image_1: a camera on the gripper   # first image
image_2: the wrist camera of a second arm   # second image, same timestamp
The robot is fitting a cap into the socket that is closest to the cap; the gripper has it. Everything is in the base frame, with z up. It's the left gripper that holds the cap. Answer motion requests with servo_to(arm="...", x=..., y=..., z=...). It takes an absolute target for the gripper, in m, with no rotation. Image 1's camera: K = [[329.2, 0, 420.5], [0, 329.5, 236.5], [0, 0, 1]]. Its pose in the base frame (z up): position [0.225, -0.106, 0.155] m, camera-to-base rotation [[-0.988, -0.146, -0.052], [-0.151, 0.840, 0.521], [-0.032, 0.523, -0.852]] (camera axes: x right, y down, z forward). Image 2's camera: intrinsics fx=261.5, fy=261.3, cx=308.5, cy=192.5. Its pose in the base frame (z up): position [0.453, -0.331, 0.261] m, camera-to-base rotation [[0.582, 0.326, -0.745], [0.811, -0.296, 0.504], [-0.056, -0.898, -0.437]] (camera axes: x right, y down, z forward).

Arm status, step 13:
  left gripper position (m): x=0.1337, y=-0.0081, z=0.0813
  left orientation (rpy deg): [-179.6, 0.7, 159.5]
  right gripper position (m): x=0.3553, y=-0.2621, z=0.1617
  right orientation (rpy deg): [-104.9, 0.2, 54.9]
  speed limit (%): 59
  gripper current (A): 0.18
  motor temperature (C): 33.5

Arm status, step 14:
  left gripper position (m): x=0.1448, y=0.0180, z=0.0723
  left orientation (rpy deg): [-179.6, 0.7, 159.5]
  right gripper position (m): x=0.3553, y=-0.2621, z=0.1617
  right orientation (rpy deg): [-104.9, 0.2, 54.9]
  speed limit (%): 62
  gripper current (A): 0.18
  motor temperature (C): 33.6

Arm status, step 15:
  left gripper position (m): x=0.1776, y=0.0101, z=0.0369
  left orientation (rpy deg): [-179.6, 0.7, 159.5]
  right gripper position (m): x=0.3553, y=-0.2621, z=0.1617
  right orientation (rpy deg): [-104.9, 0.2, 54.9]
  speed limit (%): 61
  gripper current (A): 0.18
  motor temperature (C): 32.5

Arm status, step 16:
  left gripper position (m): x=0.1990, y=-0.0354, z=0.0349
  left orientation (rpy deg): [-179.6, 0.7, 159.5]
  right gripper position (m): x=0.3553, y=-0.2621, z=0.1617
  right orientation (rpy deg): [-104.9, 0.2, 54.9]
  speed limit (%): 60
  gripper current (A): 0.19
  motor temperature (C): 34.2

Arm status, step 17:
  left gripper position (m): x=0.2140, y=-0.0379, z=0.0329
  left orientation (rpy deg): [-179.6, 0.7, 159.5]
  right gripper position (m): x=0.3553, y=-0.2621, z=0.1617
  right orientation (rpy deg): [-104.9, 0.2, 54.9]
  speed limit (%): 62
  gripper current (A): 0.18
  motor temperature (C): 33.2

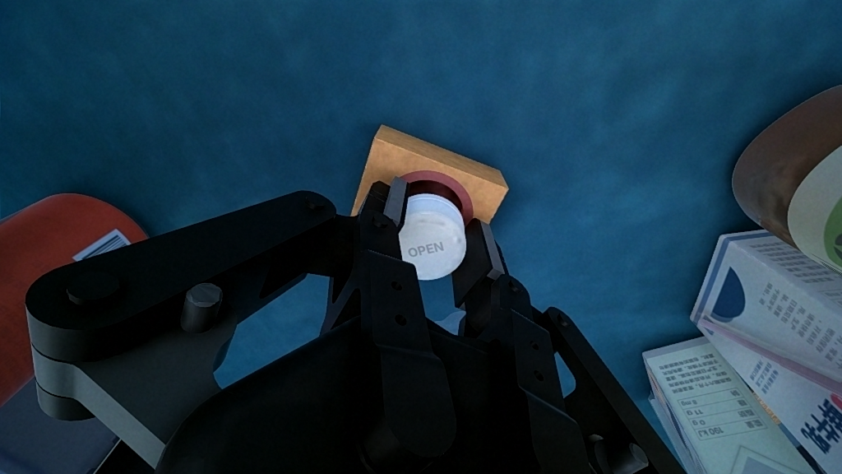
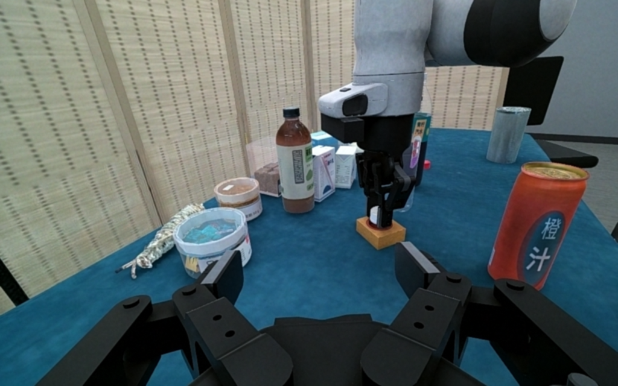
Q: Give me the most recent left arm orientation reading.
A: [-179.6, 0.7, 159.5]
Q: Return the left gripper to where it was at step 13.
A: servo_to(arm="left", x=0.1337, y=-0.0081, z=0.0813)
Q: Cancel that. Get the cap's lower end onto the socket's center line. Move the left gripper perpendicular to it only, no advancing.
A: servo_to(arm="left", x=0.2147, y=-0.0409, z=0.0329)
